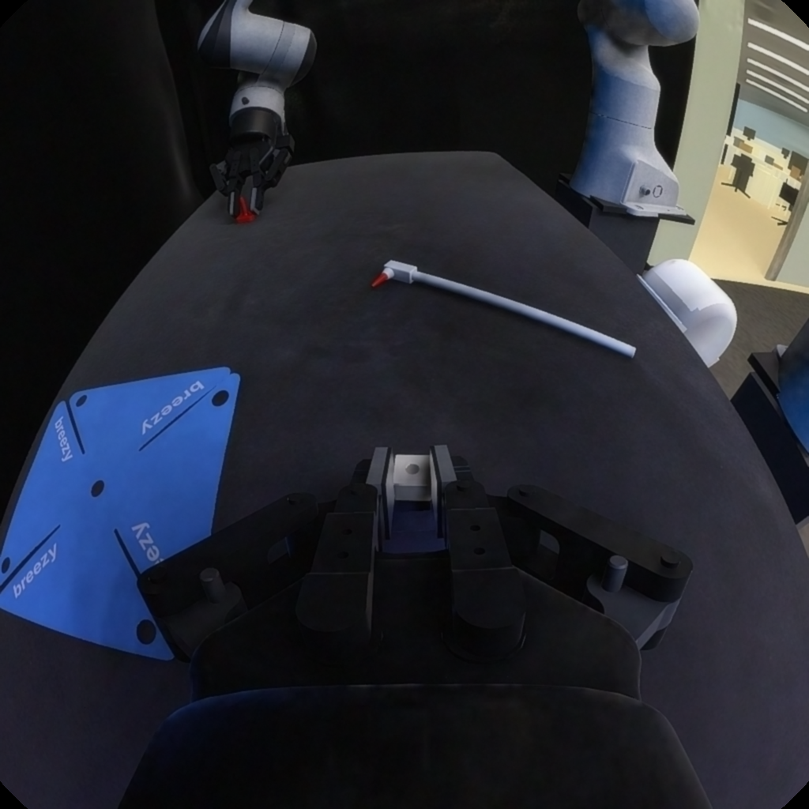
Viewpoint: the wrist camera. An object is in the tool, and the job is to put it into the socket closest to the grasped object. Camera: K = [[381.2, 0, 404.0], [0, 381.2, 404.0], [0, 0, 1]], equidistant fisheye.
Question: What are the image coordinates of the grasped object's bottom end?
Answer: [413, 485]

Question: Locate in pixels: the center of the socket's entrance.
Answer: [410, 493]

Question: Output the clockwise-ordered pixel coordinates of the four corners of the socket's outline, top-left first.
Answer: [390, 477], [428, 475], [431, 510], [391, 512]

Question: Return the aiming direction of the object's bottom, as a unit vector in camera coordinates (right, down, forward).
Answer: [0.06, 0.75, 0.66]

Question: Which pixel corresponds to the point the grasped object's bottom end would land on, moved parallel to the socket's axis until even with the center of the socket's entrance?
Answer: [413, 488]

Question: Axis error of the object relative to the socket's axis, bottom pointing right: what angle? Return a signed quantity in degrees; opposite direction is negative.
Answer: +0.2

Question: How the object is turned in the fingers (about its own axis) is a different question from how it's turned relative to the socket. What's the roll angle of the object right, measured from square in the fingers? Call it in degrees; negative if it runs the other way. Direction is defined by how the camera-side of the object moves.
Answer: -4.5

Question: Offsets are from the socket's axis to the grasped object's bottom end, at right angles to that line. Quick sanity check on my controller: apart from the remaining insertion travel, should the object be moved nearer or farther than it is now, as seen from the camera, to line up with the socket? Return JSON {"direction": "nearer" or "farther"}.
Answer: {"direction": "nearer"}

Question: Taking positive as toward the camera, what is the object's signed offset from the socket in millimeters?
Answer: -3 mm

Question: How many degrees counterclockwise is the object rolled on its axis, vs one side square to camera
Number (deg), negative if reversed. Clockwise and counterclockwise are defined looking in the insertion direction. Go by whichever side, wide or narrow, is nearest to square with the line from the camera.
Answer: -6.1

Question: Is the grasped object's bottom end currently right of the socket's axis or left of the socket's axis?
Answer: right

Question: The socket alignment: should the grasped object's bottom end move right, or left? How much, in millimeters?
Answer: 2 mm left

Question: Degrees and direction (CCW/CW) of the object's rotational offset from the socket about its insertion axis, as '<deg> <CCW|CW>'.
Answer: 5.6 CW

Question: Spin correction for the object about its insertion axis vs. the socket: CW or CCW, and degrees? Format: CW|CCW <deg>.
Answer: CCW 5.6

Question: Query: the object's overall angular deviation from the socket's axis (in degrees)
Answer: 8.0
